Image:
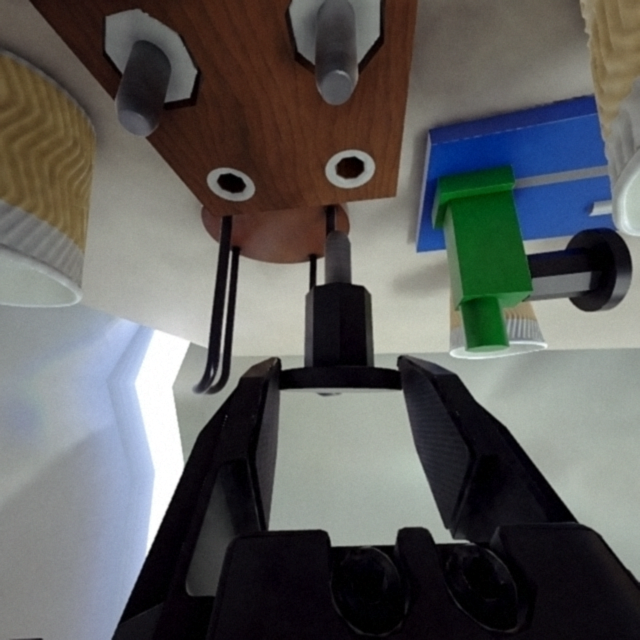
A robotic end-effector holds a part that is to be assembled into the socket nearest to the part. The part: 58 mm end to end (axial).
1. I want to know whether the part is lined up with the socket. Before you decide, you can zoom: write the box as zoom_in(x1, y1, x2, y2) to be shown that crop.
zoom_in(180, 100, 410, 330)
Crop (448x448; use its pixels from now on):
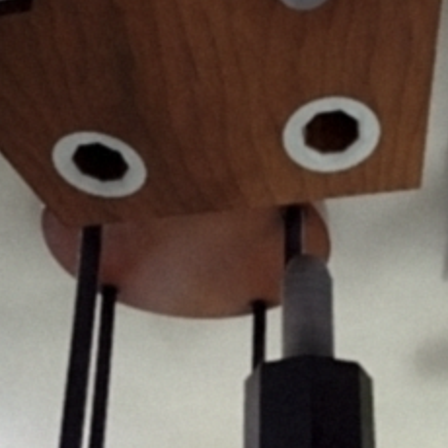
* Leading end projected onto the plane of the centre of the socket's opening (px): (304, 137)
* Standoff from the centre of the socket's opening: 30.2 mm
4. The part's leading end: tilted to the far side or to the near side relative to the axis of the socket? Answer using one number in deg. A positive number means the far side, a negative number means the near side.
-1
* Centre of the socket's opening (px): (330, 137)
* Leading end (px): (306, 263)
